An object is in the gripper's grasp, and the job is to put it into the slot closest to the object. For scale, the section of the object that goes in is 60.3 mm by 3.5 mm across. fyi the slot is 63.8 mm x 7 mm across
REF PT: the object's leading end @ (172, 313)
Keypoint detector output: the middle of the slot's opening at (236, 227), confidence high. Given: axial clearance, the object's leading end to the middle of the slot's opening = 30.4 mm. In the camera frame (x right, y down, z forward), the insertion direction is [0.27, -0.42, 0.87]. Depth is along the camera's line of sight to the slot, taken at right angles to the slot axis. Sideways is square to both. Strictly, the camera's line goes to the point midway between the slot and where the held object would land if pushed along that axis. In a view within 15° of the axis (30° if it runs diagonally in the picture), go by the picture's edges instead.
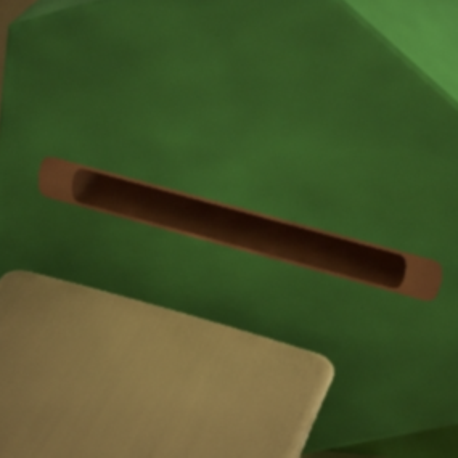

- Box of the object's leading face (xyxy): [22, 264, 326, 363]
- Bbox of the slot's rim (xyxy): [70, 166, 408, 290]
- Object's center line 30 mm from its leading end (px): (109, 420)
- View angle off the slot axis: 31°
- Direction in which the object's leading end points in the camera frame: [0.29, -0.53, 0.79]
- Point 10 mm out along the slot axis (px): (219, 251)
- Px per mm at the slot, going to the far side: 4.7
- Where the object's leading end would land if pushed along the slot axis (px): (225, 238)
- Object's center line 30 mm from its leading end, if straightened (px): (112, 399)
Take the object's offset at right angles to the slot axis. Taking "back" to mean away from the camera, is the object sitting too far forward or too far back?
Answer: too far back
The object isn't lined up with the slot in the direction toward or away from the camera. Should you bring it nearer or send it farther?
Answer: Nearer
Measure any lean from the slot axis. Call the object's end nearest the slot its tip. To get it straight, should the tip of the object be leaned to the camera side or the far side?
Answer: Lean it 7° to the far side.
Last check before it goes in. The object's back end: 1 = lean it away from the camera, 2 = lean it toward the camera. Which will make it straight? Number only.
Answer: 2
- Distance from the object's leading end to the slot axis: 3.3 mm
